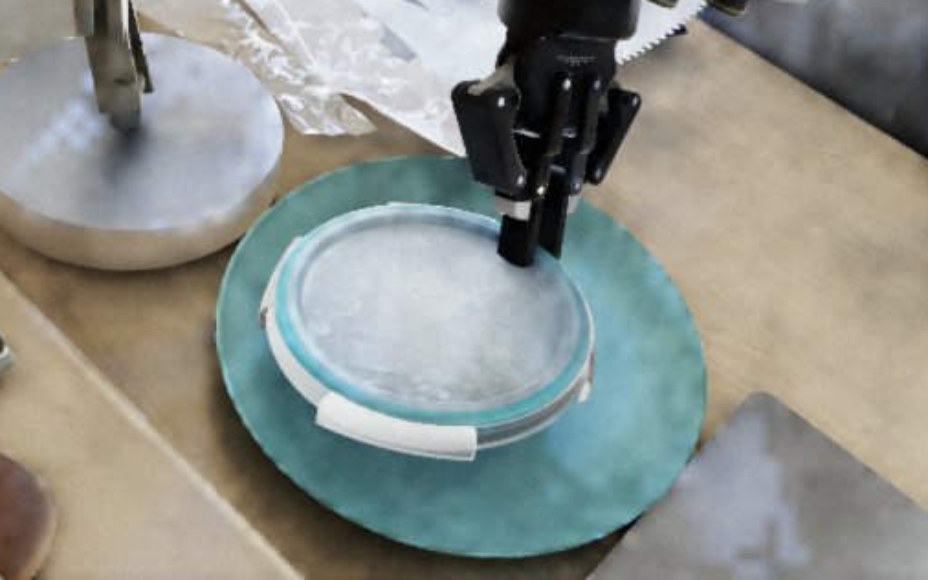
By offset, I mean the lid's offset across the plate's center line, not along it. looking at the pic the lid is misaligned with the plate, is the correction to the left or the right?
to the right
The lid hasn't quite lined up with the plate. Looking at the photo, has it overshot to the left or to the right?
It has overshot to the left.
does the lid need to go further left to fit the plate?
no
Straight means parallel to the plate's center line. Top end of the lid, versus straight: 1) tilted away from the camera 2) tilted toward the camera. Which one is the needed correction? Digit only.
2
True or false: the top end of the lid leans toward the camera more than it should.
False
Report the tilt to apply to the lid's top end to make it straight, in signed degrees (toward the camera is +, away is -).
+7.5°
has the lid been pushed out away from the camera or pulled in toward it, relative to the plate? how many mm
pulled in toward the camera, 21.4 mm
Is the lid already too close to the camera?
Yes
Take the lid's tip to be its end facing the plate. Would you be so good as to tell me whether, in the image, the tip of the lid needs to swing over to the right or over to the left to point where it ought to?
It needs to swing 3.0° over to the left.
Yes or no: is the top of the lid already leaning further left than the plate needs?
yes
